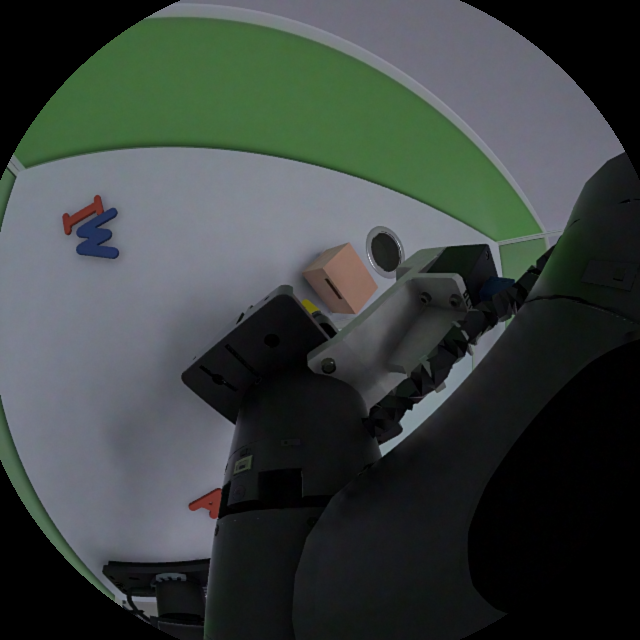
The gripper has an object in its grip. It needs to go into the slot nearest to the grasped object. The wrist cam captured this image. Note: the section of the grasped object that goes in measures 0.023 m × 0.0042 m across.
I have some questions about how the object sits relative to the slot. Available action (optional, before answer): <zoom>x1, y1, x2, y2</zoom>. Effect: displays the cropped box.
<zoom>290, 250, 390, 350</zoom>
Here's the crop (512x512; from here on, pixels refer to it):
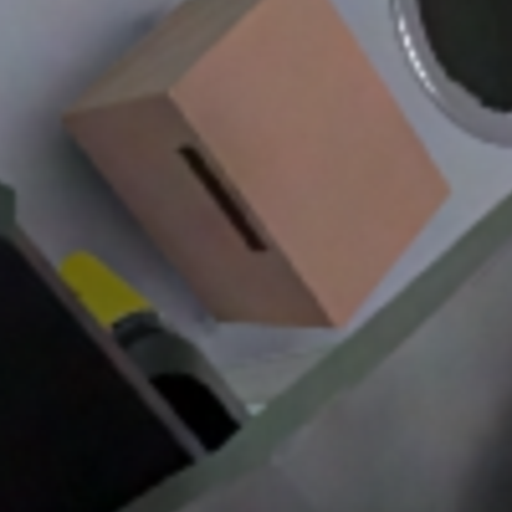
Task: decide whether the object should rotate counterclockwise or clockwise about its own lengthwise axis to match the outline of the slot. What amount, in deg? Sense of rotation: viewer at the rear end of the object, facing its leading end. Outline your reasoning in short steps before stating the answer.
Across its leading end, its midline runs from (83, 248) to (180, 333)
Matched to the slot, that would run from (93, 242) to (168, 337)
So it's rolled about 27° counterclockwise
Answer: clockwise, 27°
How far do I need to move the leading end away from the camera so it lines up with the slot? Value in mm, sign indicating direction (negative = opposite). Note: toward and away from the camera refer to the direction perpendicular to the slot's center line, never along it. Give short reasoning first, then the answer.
Leading end at (132, 290), slot at (223, 199)
Gap along the axis ≈ 23.7 mm
Pushed straight in, it lands at (218, 197)
Its miss has a component of 1.2 px farther from the camera
Scale that way ≈ 2.71 px/mm
Offset = 1.2 / 2.71 = 0.4 mm
Answer: -0.4
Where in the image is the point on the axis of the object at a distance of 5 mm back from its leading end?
(112, 311)
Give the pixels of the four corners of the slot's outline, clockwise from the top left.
(175, 147), (192, 144), (270, 251), (252, 252)
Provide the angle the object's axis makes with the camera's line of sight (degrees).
68°
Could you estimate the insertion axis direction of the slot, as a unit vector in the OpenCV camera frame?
[0.62, -0.70, 0.34]
